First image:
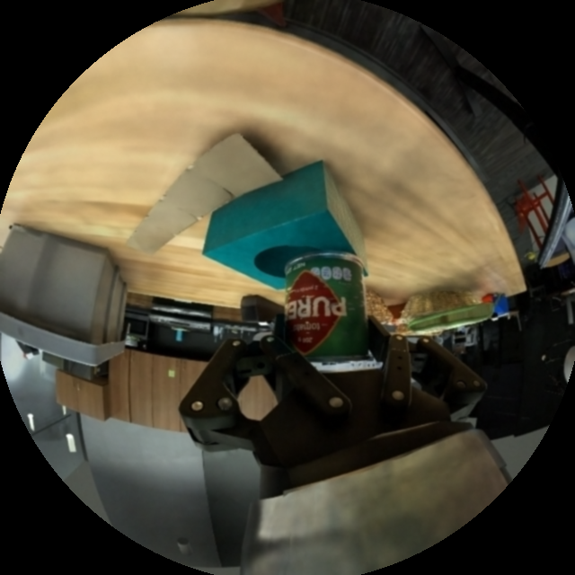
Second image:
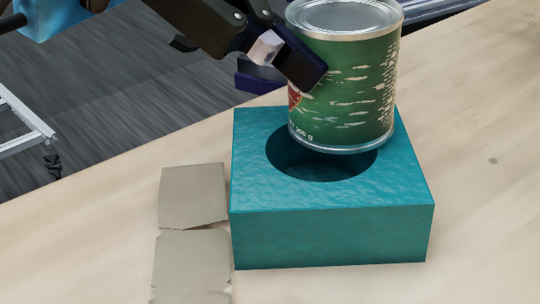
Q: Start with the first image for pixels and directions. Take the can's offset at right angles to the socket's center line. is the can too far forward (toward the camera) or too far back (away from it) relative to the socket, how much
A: too far back, 3.6 mm
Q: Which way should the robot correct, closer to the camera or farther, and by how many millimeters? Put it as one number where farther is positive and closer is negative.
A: -3.6 mm
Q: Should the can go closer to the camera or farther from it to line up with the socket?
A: Closer
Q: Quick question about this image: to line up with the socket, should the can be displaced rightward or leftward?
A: It should be displaced leftward.
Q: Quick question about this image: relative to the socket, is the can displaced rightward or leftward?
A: It's displaced rightward.
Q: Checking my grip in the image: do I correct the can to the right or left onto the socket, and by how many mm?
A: Left, 25.1 mm
